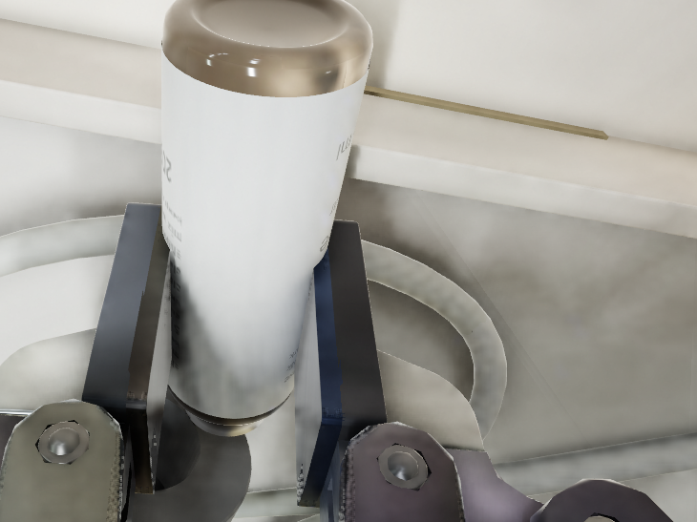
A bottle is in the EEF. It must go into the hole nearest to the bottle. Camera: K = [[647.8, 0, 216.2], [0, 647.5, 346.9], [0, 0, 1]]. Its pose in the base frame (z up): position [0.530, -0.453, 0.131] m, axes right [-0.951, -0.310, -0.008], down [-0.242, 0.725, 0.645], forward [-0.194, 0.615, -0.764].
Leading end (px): (226, 401)
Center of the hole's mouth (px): (136, 435)
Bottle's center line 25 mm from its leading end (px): (236, 306)
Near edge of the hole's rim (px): (112, 484)
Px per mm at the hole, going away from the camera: 3.9
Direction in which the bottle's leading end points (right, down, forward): [-0.06, 0.67, 0.74]
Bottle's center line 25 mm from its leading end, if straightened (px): (274, 300)
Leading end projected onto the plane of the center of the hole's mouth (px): (207, 441)
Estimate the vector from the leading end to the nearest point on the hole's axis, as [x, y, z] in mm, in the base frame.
[14.3, 0.0, 2.6]
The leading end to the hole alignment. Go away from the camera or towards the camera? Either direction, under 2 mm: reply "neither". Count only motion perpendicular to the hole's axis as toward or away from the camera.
Towards
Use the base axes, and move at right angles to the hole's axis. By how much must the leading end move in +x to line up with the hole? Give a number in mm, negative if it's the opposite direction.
14.3
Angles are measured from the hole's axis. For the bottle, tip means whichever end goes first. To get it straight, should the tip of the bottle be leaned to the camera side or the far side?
Lean it 11° to the camera side.
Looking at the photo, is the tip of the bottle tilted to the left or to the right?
To the right.
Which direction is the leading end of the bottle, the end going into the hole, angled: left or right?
right
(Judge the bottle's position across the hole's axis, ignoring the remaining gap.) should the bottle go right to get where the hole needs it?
no
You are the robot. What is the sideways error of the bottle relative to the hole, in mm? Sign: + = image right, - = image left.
+13.3 mm
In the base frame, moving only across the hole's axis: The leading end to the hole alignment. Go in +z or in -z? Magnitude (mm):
2.6 mm +z
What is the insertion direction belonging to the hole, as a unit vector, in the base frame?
[0.00, 1.00, 0.00]
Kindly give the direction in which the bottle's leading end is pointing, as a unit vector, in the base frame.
[-0.25, 0.96, -0.13]
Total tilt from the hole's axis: 16 degrees
